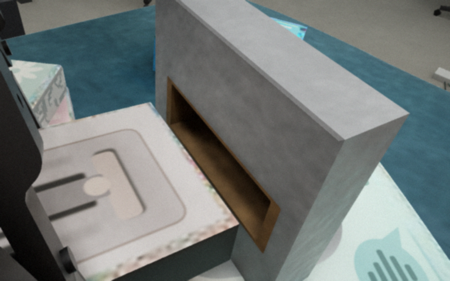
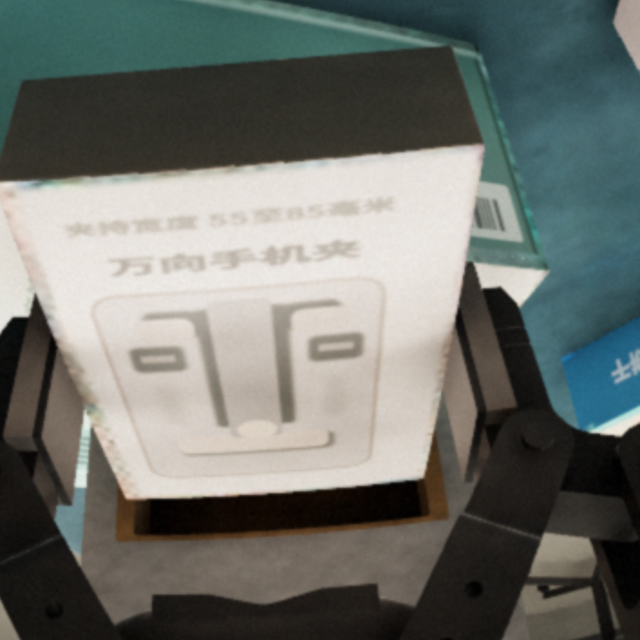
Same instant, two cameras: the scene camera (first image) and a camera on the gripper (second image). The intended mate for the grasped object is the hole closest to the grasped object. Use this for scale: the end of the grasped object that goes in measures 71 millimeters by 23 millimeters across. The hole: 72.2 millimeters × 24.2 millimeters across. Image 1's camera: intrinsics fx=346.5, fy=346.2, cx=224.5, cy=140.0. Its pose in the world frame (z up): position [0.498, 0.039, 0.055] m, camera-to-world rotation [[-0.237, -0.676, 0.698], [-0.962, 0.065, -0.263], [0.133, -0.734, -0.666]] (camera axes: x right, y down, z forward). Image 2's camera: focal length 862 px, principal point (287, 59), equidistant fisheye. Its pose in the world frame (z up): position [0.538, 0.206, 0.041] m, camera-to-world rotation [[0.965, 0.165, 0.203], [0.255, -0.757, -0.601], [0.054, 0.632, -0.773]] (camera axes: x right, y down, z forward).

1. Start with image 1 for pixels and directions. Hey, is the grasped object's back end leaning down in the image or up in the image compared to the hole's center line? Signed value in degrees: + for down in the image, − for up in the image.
0
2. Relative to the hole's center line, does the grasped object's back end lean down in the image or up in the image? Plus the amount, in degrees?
0 degrees
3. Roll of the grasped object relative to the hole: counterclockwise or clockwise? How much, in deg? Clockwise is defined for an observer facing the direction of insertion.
0 degrees
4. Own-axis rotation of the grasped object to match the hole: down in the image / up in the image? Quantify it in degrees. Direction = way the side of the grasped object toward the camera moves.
0 degrees
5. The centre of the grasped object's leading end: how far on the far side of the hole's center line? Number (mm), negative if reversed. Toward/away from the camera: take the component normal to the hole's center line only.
+3.5
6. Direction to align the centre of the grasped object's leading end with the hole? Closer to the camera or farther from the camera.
closer
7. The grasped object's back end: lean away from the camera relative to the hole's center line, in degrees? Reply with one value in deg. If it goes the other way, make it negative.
+1
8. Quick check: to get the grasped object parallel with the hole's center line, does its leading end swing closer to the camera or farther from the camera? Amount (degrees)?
1 degree farther
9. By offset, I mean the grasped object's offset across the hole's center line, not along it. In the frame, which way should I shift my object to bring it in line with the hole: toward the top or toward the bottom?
top
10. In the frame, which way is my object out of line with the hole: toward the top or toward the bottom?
bottom
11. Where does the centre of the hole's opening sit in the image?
(210, 155)
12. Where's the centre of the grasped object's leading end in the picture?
(187, 173)
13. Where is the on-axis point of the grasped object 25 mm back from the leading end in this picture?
(126, 195)
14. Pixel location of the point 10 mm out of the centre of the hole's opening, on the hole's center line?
(188, 163)
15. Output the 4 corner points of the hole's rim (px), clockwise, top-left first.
(171, 83), (271, 201), (256, 241), (170, 125)
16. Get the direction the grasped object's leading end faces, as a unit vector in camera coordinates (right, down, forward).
[0.84, -0.29, 0.46]
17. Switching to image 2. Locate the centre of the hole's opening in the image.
(278, 485)
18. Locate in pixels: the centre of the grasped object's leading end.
(271, 451)
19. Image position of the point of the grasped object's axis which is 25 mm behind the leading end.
(262, 402)
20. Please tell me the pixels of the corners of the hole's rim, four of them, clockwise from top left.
(137, 449), (417, 429), (430, 515), (133, 535)
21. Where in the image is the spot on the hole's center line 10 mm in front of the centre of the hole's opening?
(275, 470)
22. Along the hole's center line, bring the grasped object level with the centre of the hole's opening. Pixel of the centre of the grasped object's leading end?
(275, 468)
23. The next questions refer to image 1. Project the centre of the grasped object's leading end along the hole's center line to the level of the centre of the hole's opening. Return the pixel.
(209, 165)
